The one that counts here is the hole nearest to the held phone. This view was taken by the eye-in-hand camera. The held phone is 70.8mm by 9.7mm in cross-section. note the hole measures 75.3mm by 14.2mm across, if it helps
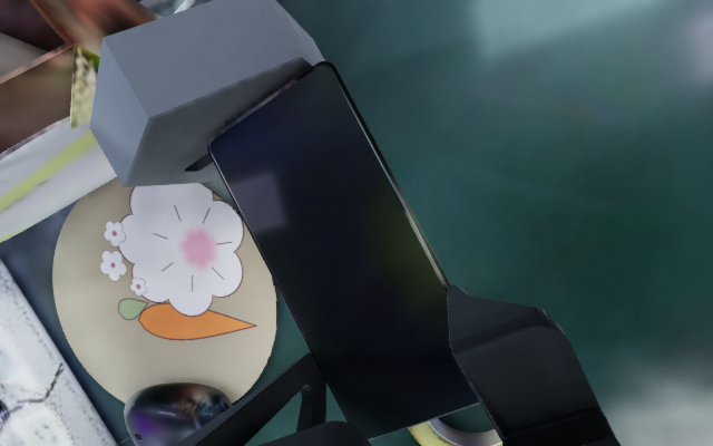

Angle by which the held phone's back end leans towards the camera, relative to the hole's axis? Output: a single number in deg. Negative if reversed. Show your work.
If it were straight, the held phone would be seen about 68° from end-on
It's seen about 66° from end-on
Its back end leans 68 - 66 = 2° towards the camera, so its leading end points away from the camera
Final answer: +2
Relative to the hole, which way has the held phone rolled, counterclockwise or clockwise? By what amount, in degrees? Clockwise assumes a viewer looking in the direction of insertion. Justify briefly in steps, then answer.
Across its leading end, its midline runs from (211, 141) to (327, 60)
Matched to the hole, that would run from (211, 141) to (327, 60)
So it's rolled about 0°
Final answer: 0 degrees
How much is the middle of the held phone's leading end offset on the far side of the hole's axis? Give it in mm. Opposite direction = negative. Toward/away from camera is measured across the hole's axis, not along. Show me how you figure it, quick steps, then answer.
Leading end at (265, 103), hole at (242, 135)
Gap along the axis ≈ 2.5 mm
Pushed straight in, it lands at (263, 98)
Its miss has a component of 23.5 px towards the camera
Scale that way ≈ 0.78 px/mm
Offset = 23.5 / 0.78 = 30.1 mm
Final answer: -30.1
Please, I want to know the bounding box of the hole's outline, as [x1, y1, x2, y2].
[181, 92, 304, 171]
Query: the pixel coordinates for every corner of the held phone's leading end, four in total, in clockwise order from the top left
(204, 139), (323, 56), (330, 64), (217, 142)
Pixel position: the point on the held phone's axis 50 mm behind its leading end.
(317, 201)
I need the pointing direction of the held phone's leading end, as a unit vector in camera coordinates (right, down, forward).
[-0.46, -0.89, 0.02]
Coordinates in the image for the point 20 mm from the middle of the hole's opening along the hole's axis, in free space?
(260, 168)
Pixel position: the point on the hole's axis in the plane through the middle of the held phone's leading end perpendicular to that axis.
(244, 139)
